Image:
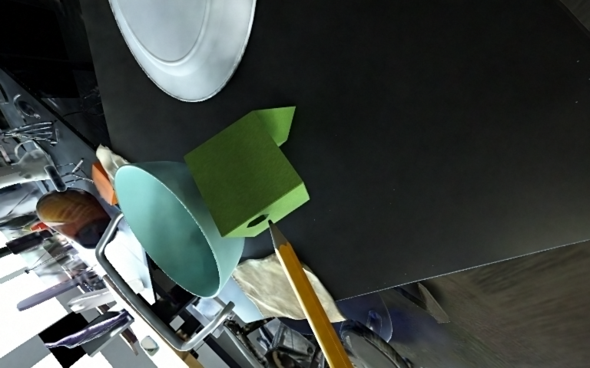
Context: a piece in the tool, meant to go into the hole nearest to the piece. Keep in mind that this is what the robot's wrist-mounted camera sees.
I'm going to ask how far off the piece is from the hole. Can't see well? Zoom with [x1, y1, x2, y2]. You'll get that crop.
[230, 170, 330, 270]
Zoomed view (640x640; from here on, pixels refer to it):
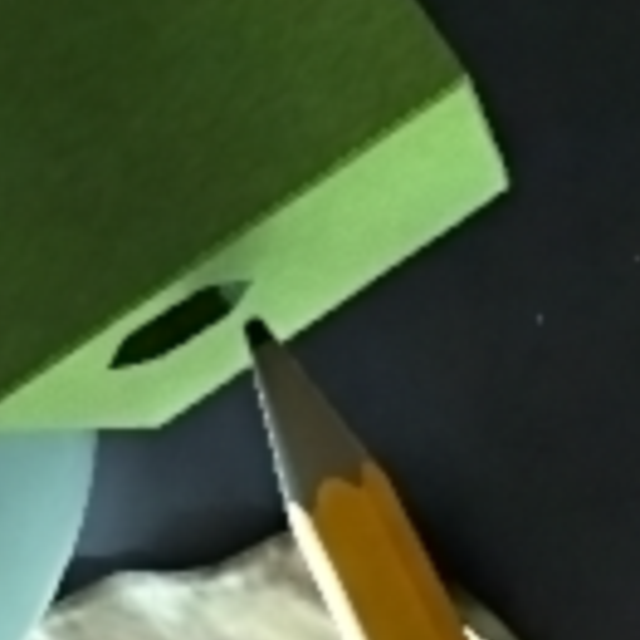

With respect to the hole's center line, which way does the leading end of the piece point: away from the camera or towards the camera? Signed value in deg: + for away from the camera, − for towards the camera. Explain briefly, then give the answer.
If it were straight, the piece would be seen about 77° from end-on
It's seen about 76° from end-on
Its tail end leans 77 - 76 = 1° towards the camera, so its leading end points away from the camera
Answer: 1

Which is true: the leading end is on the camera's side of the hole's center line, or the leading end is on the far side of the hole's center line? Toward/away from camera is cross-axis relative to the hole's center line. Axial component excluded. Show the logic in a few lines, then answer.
Leading end at (250, 320), hole at (181, 324)
Gap along the axis ≈ 4.3 mm
Pushed straight in, it lands at (223, 274)
Its miss has a component of 20.9 px towards the camera
Scale that way ≈ 3.13 px/mm
Offset = 20.9 / 3.13 = 6.7 mm
Answer: Camera's side
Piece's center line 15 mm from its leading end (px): (337, 497)
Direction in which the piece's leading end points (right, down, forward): [-0.48, -0.81, 0.34]
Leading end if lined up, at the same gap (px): (206, 368)
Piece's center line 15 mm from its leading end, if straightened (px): (349, 490)
